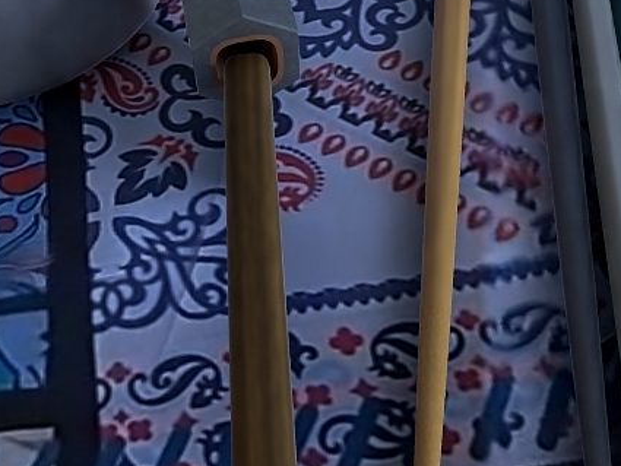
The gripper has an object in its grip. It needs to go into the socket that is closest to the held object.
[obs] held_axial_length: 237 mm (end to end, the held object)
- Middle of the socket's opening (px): (247, 65)
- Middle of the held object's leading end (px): (247, 70)
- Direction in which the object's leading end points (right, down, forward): [-0.03, -0.75, 0.66]
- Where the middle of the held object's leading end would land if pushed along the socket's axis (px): (246, 68)
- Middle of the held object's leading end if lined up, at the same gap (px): (248, 67)

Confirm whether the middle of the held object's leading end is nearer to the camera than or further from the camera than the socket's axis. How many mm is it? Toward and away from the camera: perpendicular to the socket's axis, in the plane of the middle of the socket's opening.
Further, 0.5 mm

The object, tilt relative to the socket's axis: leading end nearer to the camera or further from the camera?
Further

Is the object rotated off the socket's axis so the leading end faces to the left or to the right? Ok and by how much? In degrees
Right, 5.7 degrees
